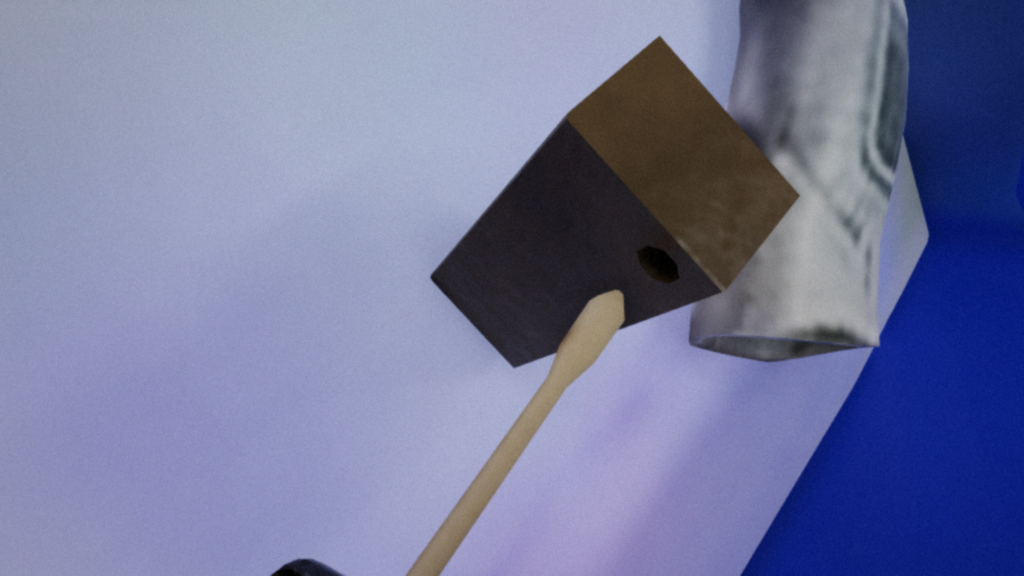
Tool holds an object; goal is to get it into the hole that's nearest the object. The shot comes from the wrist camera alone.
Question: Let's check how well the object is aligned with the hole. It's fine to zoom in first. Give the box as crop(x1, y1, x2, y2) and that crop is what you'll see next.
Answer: crop(440, 190, 760, 510)
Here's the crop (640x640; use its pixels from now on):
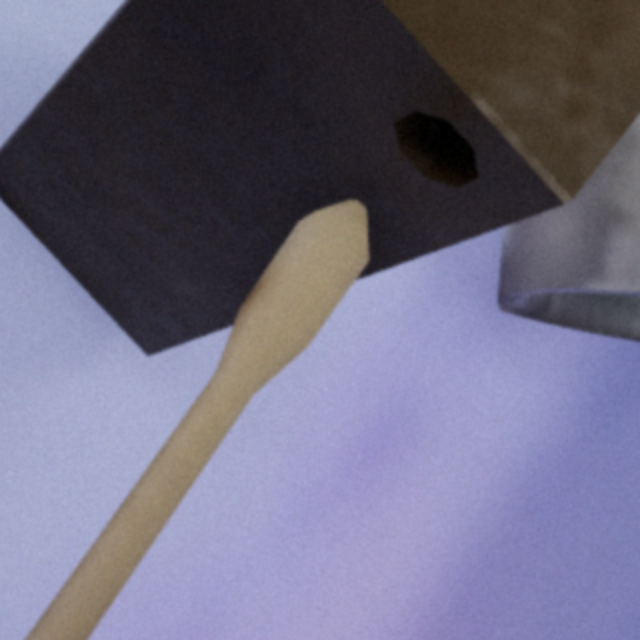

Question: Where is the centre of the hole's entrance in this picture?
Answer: (435, 149)

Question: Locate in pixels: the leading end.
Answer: (355, 209)

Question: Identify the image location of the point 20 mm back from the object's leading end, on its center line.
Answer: (194, 441)

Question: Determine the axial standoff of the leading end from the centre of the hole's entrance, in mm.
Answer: 3 mm

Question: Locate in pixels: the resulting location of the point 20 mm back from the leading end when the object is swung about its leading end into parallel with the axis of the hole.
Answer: (151, 436)

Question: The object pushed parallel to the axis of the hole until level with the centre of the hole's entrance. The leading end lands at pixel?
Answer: (384, 176)

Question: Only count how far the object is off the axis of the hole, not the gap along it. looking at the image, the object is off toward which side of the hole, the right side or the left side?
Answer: the left side

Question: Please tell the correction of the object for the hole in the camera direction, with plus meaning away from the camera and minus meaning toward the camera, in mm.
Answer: -6 mm

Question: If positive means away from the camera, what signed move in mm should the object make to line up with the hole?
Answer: -6 mm

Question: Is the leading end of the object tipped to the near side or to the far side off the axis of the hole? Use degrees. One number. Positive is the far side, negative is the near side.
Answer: 10

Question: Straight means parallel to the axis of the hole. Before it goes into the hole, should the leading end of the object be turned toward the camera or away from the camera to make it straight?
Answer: toward

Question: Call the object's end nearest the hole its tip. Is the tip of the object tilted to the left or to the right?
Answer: The tip is tilted to the left.
